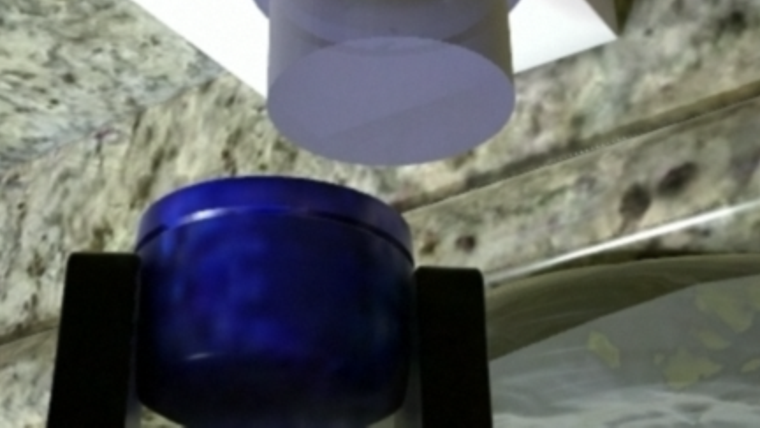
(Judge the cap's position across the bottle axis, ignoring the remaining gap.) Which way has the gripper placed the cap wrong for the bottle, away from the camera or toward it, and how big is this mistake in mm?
Away from the camera, 14.9 mm.
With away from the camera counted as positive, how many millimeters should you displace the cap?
-14.9 mm
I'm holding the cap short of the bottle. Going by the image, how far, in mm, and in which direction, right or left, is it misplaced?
12.5 mm, left
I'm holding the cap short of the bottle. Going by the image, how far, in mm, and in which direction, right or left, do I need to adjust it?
12.5 mm, right
